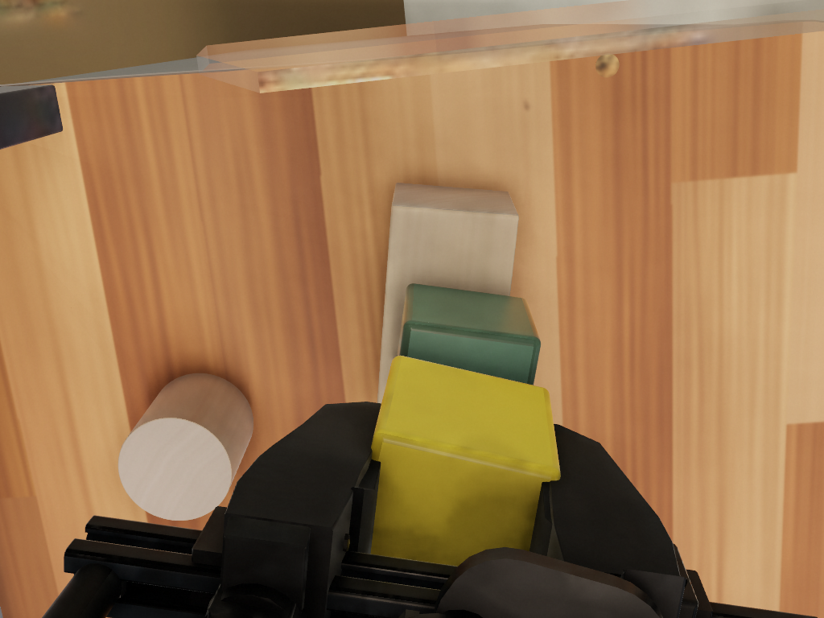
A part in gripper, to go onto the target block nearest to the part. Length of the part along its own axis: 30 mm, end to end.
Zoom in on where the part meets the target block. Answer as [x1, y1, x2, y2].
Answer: [270, 240, 570, 540]
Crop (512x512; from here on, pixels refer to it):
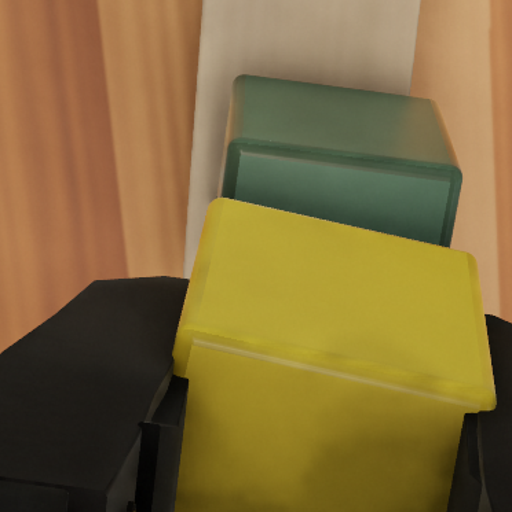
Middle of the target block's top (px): (329, 266)
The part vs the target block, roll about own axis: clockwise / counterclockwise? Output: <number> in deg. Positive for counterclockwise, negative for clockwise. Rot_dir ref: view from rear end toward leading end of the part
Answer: -4
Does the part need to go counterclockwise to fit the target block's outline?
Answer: Yes
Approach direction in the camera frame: [0.02, -0.29, 0.96]
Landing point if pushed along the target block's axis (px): (311, 265)
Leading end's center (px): (316, 335)
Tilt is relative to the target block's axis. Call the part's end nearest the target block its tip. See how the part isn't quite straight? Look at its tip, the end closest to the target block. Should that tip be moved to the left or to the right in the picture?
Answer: Left
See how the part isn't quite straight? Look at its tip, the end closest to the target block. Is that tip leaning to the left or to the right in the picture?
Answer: Right
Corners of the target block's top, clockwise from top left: (228, 139), (466, 170), (426, 388), (198, 359)
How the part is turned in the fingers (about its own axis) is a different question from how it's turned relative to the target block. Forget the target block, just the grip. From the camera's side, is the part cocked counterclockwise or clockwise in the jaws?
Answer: clockwise
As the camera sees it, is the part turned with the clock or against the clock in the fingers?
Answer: with
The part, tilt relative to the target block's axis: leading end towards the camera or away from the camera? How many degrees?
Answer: Towards, 3°
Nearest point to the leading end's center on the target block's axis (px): (336, 337)
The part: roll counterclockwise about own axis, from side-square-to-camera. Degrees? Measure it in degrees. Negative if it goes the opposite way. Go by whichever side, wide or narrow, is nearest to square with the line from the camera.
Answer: -9
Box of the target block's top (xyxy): [198, 139, 466, 388]
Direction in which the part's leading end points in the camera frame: [0.08, -0.34, 0.94]
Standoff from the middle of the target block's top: 20 mm
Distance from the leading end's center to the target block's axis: 2 mm
